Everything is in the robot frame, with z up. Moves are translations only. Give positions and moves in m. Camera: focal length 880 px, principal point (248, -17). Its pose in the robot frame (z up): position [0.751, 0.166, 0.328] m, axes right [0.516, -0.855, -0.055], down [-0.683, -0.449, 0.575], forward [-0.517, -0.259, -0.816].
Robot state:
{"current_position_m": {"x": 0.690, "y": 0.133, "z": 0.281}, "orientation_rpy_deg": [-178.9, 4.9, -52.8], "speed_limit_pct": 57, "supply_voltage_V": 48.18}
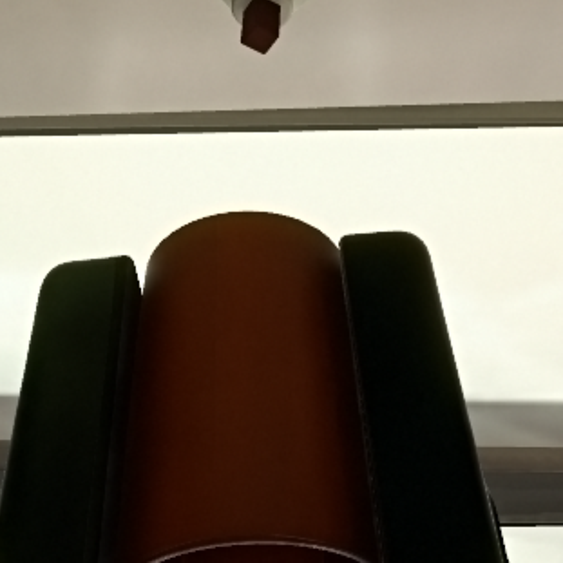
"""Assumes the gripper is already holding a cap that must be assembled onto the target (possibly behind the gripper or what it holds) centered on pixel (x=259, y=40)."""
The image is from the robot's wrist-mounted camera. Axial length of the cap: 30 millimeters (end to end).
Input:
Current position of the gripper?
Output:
{"x": 0.690, "y": 0.133, "z": 0.281}
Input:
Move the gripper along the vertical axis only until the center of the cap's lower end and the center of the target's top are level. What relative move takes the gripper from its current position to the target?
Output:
{"x": 0.000, "y": 0.000, "z": -0.031}
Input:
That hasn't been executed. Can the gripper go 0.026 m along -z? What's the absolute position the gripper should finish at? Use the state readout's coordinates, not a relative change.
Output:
{"x": 0.690, "y": 0.133, "z": 0.255}
